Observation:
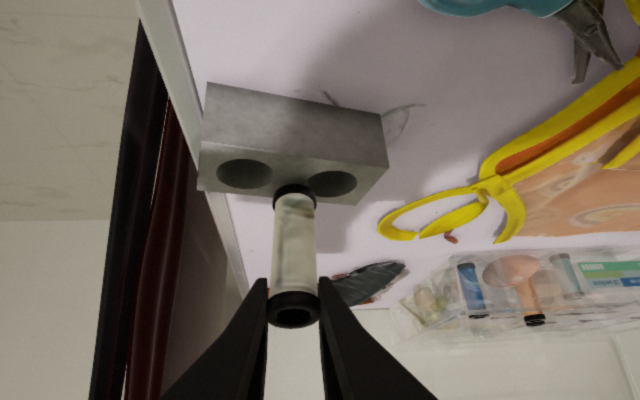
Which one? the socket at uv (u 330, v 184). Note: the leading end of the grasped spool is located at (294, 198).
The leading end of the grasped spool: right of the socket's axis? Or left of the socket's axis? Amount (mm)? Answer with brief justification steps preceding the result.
Leading end at (294, 198), socket at (330, 184)
Gap along the axis ≈ 3.9 mm
Pushed straight in, it lands at (294, 190)
Its miss has a component of 36.9 px left
Scale that way ≈ 2.33 px/mm
Offset = 36.9 / 2.33 = 15.8 mm
Answer: Left, 15.8 mm
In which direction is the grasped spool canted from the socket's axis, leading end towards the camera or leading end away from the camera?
Away
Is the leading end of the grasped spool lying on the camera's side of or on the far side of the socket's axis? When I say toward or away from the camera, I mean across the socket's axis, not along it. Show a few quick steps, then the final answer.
Leading end at (294, 198), socket at (330, 184)
Gap along the axis ≈ 3.9 mm
Pushed straight in, it lands at (294, 190)
Its miss has a component of 3.2 px away from the camera
Scale that way ≈ 1.16 px/mm
Offset = 3.2 / 1.16 = 2.8 mm
Answer: Far side
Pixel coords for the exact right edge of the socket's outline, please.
(357, 183)
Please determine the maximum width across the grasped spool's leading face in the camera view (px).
43 px
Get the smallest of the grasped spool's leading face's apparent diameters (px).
30 px
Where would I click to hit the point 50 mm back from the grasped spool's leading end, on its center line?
(297, 306)
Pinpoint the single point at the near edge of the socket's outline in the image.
(331, 170)
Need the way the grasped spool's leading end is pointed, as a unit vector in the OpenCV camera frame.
[-0.07, -0.73, 0.68]
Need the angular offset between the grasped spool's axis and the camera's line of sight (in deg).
46°
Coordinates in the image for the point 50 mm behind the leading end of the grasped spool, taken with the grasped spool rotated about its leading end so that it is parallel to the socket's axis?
(298, 319)
